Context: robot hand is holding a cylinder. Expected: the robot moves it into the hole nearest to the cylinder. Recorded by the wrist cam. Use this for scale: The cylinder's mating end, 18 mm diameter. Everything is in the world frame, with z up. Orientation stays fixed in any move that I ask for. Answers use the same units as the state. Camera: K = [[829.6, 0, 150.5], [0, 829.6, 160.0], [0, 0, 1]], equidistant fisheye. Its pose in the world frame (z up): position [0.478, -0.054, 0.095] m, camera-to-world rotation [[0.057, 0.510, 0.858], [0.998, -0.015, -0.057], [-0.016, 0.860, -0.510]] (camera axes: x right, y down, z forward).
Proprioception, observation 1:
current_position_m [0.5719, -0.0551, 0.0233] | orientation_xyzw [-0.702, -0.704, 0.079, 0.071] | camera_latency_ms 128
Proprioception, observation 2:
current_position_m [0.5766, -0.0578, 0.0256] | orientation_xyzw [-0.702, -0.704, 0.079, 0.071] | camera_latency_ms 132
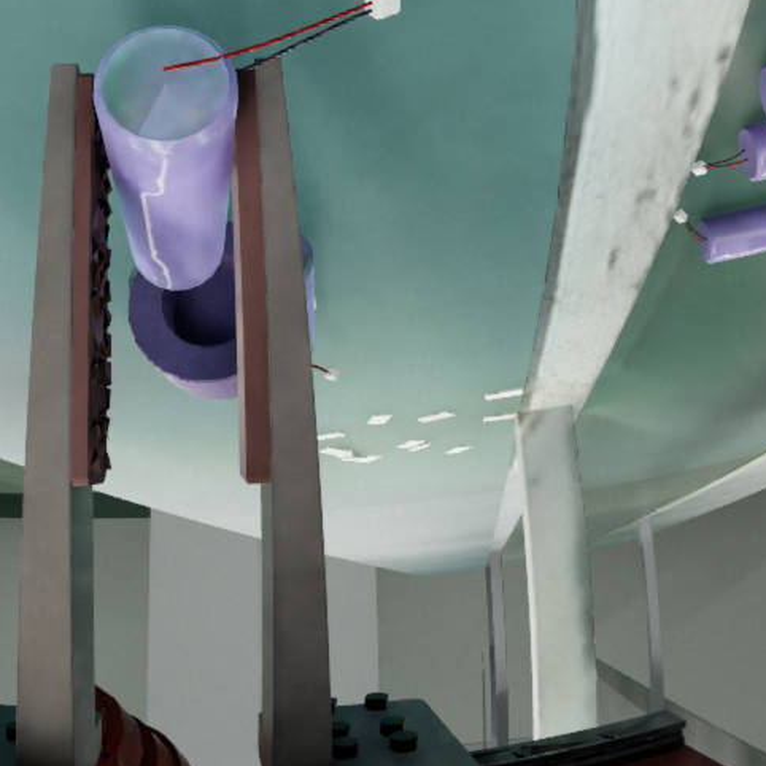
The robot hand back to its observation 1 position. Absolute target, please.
[0.5719, -0.0551, 0.0233]

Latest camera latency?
132 ms
